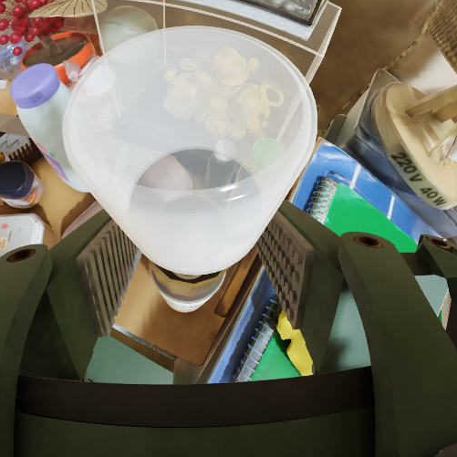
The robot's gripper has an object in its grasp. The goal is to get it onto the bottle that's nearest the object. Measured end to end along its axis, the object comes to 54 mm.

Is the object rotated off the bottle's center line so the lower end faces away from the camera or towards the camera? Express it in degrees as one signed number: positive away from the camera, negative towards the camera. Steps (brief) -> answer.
Lower end at (195, 205)
50 mm back along its center line: (188, 102)
If it were straight, that would be at (210, 97)
The difference has a component of 7.2 px towards the camera
At about 3.76 px/mm, that's 7.2 / 3.76 = 1.9 mm
Its back end leans asin(1.9 / 50) = 2° that way, so its lower end points away from the camera
Final answer: +2

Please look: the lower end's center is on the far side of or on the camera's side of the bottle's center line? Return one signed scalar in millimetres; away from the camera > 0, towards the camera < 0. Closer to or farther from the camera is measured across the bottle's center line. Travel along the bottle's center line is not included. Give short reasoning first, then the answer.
Lower end at (195, 205), bottle at (191, 239)
Gap along the axis ≈ 28.0 mm
Pushed straight on, it lands at (191, 231)
Its miss has a component of 7.6 px away from the camera
Scale that way ≈ 2.23 px/mm
Offset = 7.6 / 2.23 = 3.4 mm
Final answer: +3.4

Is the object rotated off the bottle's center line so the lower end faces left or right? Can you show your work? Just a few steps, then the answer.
Lower end at (195, 205)
50 mm back along its center line: (188, 102)
If it were straight, that would be at (210, 97)
The difference has a component of 20.6 px left
At about 5.63 px/mm, that's 20.6 / 5.63 = 3.7 mm
Its back end leans asin(3.7 / 50) = 4° that way, so its lower end points right
Final answer: right
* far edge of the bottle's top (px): (197, 196)
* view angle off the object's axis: 22°
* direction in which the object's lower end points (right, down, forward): [0.00, 0.14, 0.99]
